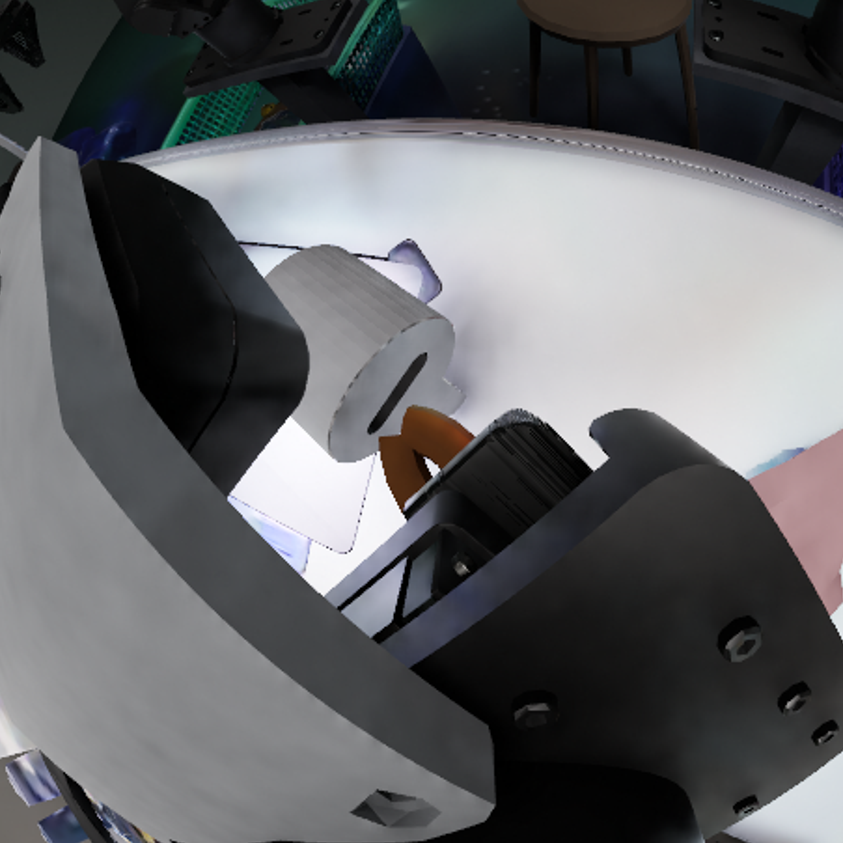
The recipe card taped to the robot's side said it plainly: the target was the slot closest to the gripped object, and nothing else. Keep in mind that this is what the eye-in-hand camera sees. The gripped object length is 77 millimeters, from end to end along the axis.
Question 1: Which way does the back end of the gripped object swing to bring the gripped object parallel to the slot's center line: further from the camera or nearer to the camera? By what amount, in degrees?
further, 3°
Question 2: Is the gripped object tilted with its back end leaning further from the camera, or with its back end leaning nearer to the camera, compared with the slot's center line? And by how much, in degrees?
nearer, 3°
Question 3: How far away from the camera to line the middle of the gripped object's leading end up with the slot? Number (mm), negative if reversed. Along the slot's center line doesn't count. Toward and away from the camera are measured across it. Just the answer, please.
15.6
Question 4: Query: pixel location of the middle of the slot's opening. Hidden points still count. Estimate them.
(397, 394)
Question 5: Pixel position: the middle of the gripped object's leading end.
(396, 421)
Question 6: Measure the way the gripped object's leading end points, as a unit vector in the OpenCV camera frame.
[-0.61, -0.72, 0.33]
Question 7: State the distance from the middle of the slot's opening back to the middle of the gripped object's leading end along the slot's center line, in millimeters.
12.4 mm
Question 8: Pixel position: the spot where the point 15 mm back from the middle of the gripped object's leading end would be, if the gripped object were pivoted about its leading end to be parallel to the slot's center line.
(430, 450)
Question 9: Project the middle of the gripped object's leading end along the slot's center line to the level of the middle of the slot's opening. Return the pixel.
(370, 399)
